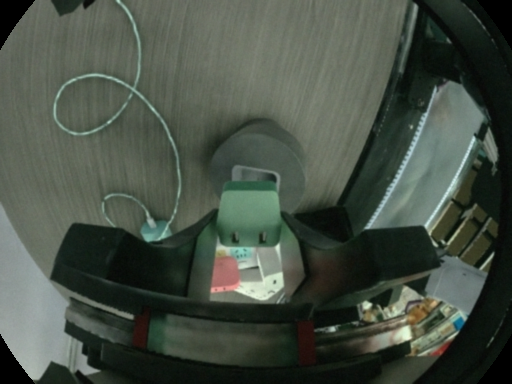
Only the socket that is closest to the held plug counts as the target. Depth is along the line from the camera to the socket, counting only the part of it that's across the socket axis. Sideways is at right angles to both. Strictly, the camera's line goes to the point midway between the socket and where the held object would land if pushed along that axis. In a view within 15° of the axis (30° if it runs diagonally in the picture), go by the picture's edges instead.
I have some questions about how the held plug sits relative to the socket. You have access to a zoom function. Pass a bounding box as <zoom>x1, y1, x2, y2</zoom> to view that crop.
<zoom>170, 130, 310, 270</zoom>
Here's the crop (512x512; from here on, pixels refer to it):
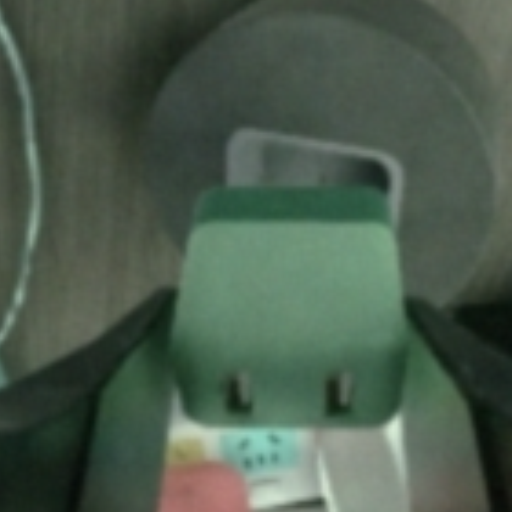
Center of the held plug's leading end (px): [295, 185]
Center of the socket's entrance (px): [310, 192]
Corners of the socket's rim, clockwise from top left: [238, 134], [393, 161], [381, 250], [237, 220]
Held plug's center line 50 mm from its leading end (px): [290, 347]
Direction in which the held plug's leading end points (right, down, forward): [0.00, -0.64, 0.77]
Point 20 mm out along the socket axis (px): [290, 230]
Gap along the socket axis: 23.4 mm
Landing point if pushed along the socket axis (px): [320, 144]
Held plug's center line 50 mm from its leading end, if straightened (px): [219, 313]

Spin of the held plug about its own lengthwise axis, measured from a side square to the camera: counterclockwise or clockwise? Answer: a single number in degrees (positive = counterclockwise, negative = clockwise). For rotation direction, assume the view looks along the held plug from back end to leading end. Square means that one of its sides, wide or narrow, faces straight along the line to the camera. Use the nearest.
2

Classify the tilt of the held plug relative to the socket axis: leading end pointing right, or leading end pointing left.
Left

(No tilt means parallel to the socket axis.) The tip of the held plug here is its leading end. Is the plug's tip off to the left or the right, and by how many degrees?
The left, 17°

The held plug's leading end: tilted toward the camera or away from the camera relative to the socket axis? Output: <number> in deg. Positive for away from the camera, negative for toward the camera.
-1

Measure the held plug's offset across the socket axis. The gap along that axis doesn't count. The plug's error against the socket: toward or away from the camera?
Toward
